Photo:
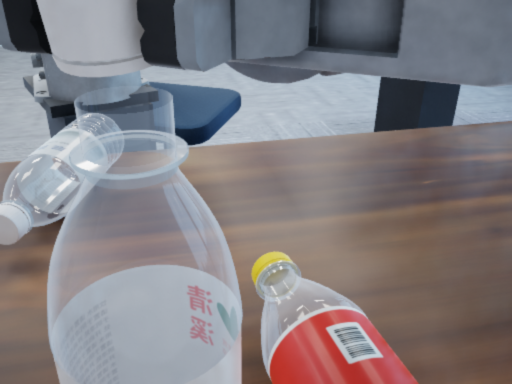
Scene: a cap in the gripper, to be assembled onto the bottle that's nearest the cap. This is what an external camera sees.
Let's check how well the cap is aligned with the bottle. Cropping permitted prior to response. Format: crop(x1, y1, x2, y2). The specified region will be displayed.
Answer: crop(20, 0, 290, 270)
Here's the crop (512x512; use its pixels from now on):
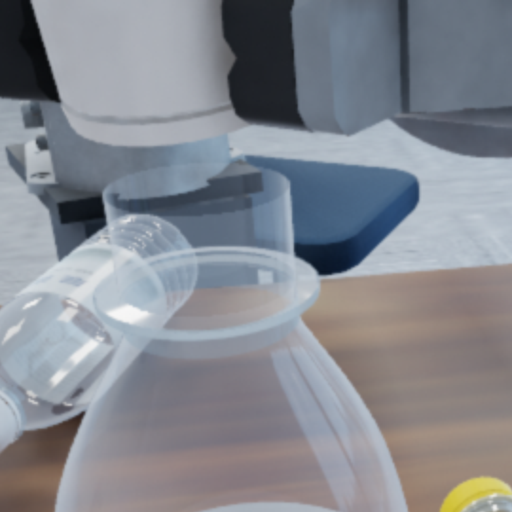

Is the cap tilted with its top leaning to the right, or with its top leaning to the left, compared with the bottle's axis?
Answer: Left

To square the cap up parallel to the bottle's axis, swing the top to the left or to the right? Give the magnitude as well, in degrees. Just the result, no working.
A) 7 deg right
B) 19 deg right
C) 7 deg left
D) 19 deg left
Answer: A

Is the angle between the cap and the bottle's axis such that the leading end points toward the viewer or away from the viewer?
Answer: Away

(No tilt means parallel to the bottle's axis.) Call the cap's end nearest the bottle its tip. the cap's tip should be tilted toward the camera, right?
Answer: yes
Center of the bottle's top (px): (209,280)
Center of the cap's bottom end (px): (185,100)
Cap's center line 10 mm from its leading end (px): (167,26)
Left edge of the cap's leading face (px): (68,119)
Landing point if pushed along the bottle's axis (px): (205,280)
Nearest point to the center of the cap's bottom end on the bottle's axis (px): (189,100)
